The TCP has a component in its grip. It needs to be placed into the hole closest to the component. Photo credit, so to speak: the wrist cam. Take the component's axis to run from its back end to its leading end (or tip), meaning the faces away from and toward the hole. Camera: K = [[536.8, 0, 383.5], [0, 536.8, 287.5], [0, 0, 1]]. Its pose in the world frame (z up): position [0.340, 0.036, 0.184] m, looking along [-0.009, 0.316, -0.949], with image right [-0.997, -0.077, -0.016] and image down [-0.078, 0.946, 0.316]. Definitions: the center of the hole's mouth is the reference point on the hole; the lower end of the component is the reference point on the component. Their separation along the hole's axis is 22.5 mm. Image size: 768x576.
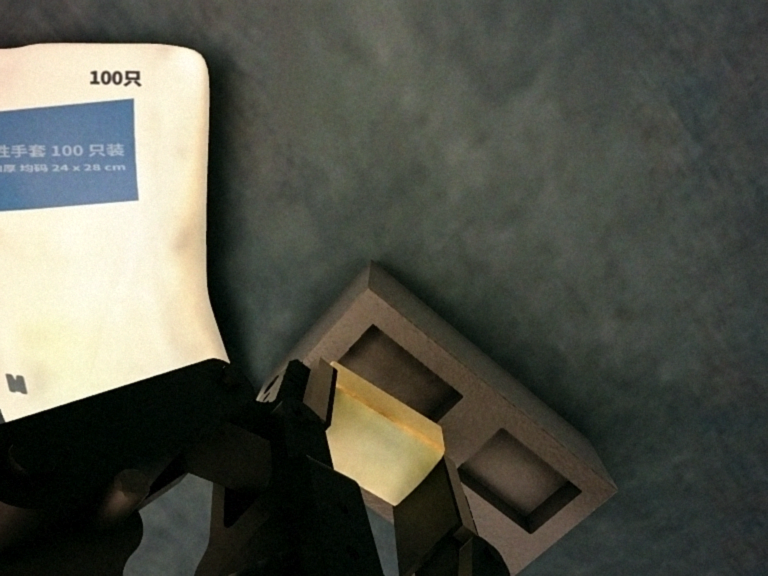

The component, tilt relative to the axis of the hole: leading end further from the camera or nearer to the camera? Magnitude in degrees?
Further, 1.0°
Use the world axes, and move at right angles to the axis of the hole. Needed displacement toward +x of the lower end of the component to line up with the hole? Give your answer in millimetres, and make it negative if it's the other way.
-8.6
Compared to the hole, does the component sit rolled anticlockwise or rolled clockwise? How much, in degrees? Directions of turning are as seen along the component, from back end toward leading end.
Anticlockwise, 6.6°
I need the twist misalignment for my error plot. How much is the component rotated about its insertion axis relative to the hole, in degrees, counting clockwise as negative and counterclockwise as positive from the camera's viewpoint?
6.6°
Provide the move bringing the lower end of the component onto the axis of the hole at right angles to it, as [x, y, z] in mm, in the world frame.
[-8.6, -0.2, 0.0]
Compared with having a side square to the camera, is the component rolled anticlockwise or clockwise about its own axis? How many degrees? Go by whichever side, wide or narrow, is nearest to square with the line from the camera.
Clockwise, 29.2°
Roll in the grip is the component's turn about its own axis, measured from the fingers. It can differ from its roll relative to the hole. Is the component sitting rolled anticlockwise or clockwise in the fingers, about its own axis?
Anticlockwise
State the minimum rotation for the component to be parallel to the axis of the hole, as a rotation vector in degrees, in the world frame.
[-1, 0, 0]
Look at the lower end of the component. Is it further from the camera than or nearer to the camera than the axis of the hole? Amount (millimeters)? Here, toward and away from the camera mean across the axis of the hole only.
Nearer, 0.2 mm
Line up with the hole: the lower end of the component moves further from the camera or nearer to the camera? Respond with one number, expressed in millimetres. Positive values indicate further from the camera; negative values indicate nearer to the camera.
+0.2
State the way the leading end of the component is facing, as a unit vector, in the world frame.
[0.00, 0.02, -1.00]
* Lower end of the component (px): (366, 419)
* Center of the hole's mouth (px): (393, 387)
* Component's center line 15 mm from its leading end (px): (364, 447)
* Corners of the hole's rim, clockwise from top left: (372, 323), (464, 396), (413, 445), (322, 377)
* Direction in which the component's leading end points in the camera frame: [0.02, -0.30, 0.95]
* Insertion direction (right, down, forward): [0.02, -0.32, 0.95]
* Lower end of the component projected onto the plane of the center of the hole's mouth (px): (369, 385)
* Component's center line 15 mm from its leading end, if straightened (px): (364, 447)
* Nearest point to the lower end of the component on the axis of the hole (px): (393, 421)
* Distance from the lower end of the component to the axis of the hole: 8.6 mm
